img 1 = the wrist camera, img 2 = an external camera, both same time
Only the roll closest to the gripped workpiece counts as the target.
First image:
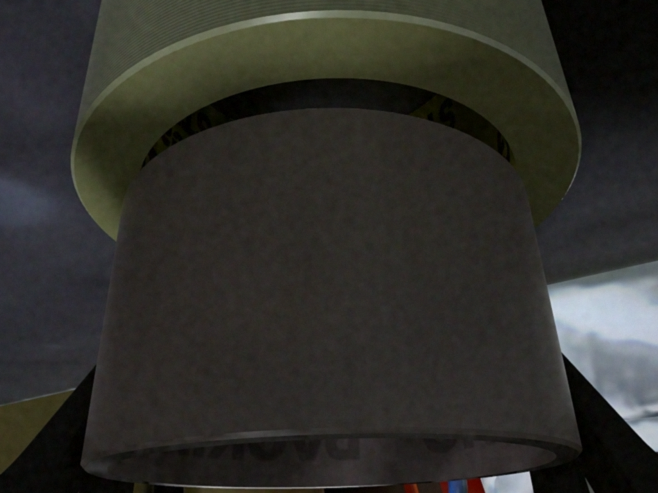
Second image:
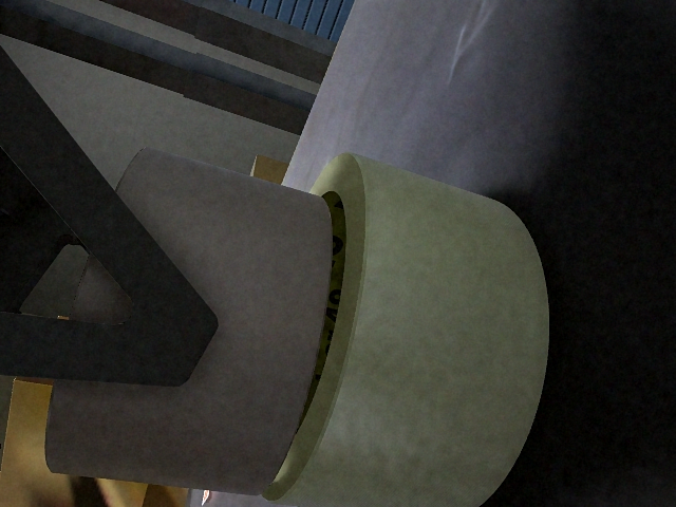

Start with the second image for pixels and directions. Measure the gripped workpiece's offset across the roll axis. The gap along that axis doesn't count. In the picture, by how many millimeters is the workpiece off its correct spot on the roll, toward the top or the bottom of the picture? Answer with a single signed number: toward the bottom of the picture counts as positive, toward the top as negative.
+7 mm
